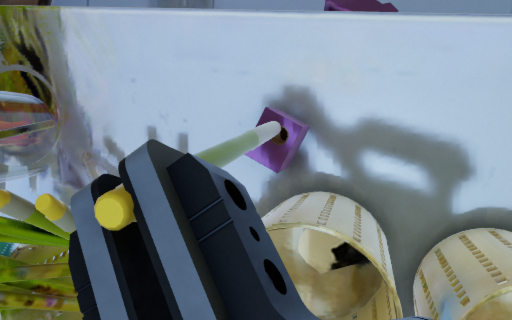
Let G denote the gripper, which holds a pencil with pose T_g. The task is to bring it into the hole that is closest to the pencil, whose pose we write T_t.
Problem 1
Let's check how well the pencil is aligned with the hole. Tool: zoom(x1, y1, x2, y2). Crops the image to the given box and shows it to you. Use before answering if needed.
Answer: zoom(220, 70, 320, 170)
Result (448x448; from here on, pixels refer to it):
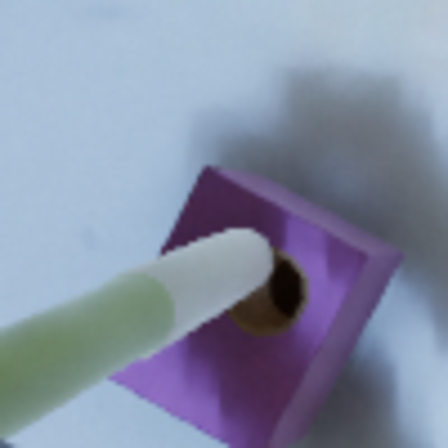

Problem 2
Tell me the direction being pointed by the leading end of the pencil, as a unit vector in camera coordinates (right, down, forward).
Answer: [0.19, -0.14, 0.97]

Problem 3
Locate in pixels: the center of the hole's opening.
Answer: [265, 291]

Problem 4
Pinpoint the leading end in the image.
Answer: [243, 259]

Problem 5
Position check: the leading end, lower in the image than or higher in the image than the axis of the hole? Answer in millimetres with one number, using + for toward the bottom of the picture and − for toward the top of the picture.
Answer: -4

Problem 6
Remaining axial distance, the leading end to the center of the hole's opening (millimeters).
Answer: Hard to tell from nearly end-on: roughly 0 to 21 mm. A look from the side would help.

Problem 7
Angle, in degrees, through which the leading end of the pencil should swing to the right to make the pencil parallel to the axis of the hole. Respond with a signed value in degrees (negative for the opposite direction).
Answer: 2

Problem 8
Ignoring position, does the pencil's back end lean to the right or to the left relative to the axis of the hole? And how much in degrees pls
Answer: 2° right

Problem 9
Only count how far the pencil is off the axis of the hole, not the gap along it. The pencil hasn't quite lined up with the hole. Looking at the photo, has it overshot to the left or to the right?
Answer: It has overshot to the left.

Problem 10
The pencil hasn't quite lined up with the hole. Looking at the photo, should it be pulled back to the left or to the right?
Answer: It should be pulled back to the right.

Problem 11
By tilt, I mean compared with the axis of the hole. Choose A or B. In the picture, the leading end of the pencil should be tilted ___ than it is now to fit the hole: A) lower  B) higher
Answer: A

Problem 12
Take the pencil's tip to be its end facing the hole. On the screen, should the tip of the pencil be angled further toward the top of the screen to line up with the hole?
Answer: No

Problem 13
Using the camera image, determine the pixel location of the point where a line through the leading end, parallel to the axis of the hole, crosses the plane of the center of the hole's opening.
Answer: [256, 258]

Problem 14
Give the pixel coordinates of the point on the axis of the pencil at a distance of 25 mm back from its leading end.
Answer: [206, 278]
